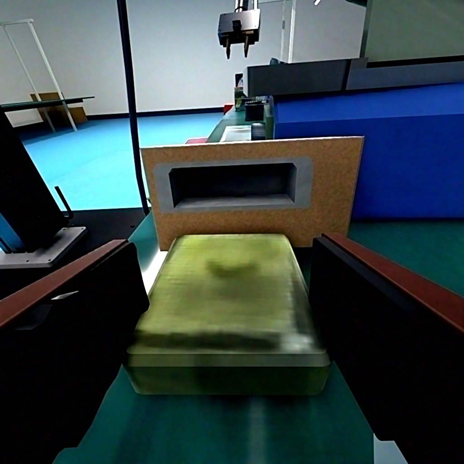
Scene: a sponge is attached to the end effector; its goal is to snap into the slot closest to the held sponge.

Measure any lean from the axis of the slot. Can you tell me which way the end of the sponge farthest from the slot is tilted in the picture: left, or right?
Right
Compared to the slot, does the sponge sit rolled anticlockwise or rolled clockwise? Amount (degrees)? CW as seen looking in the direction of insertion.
1° clockwise
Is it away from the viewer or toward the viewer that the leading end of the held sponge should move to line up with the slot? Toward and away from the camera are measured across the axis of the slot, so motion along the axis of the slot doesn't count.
toward
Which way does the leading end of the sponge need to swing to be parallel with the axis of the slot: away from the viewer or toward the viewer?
away
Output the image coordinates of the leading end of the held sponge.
[230, 246]
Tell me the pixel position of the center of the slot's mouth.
[232, 186]
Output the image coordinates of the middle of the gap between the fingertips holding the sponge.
[226, 278]
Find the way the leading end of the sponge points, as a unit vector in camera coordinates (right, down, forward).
[0.02, -0.49, 0.87]
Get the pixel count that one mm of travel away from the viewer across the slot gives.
2.1
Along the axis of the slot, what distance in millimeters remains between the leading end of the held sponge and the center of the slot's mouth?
Can't tell exactly when looking along the axis: probably 0 to 6 mm. A side view would help.
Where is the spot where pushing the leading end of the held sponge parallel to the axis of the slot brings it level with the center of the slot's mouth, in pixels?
[231, 244]
